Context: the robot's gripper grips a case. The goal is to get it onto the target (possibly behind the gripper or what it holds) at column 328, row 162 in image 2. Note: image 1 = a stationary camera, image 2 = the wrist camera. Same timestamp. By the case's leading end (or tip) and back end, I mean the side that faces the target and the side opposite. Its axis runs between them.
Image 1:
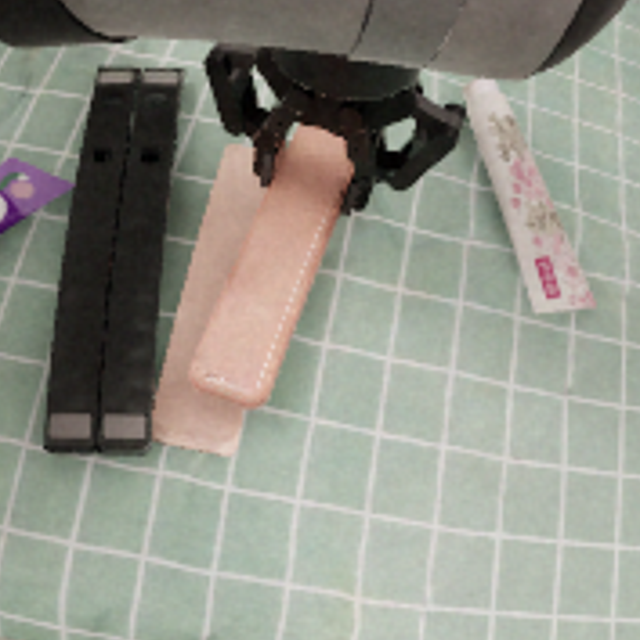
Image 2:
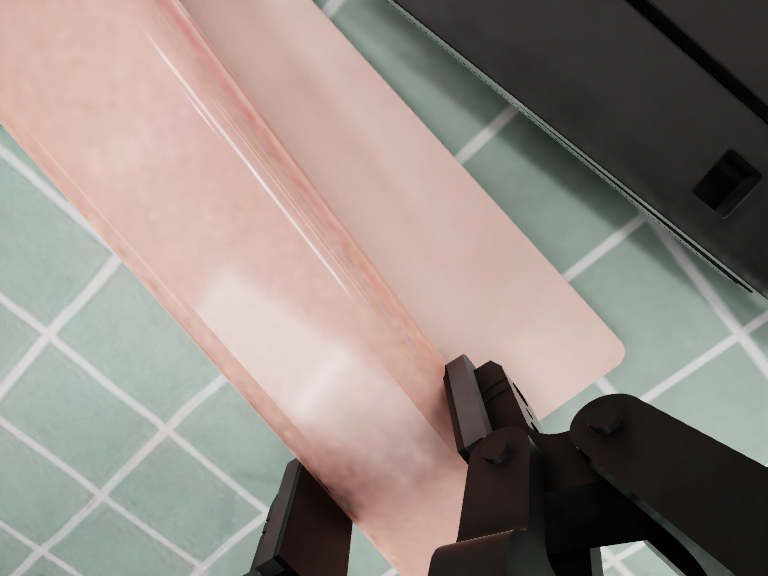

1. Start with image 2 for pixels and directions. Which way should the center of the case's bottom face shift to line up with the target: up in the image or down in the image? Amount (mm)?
Up, 33.2 mm

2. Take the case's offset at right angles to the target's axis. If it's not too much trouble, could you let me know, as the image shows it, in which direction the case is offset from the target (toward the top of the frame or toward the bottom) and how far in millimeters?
Toward the bottom of the frame, 33.2 mm

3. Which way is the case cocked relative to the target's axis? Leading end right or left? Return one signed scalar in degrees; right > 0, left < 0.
0

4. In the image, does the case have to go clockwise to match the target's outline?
No.

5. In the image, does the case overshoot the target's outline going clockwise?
Yes.

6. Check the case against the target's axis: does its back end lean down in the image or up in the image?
Up

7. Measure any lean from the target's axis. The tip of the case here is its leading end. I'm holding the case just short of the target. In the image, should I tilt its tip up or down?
Up
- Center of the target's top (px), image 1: (227, 283)
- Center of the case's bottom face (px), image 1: (283, 252)
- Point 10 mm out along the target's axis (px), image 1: (228, 275)
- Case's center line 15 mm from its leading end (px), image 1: (285, 240)
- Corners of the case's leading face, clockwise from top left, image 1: (304, 121), (369, 144), (262, 416), (183, 389)
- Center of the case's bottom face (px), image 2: (296, 300)
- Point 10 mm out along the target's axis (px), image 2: (323, 166)
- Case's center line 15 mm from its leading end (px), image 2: (283, 321)
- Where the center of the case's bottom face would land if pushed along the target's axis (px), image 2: (307, 279)
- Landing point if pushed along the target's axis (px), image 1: (280, 266)

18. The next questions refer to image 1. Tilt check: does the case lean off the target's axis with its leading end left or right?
Right

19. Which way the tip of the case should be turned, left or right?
It should be turned to the left.

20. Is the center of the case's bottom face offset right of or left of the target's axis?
Right

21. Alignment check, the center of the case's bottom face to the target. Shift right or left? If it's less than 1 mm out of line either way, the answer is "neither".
Left
